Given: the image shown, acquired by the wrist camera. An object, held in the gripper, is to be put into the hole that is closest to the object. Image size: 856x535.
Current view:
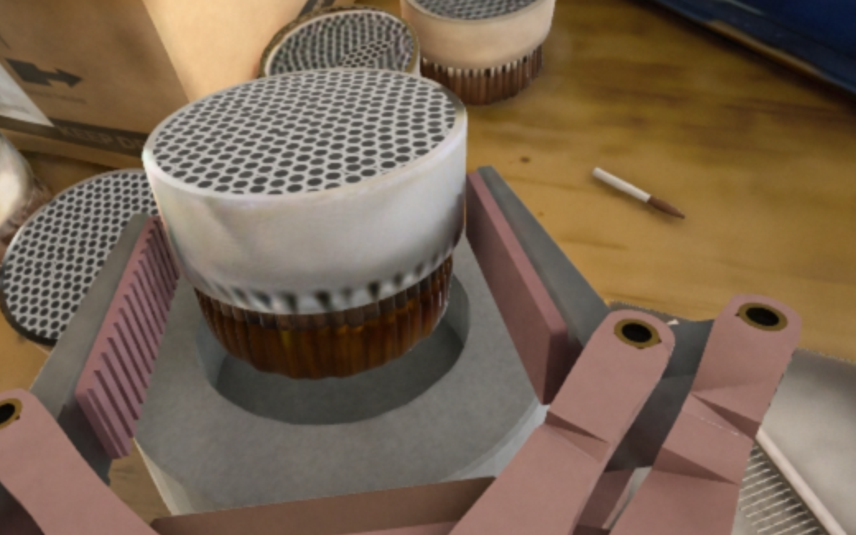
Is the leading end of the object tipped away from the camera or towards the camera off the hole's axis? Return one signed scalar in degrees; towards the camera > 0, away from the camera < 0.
-1.0

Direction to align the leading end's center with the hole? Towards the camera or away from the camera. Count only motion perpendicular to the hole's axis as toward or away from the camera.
towards

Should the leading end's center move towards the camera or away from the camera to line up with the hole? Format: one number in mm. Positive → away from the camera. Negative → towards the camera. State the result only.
-8.3
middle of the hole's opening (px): [331, 311]
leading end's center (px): [327, 288]
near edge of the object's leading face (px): [342, 381]
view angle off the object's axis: 50.8°
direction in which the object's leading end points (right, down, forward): [0.11, 0.83, 0.54]
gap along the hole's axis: 2.5 mm
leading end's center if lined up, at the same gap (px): [330, 305]
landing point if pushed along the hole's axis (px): [328, 294]
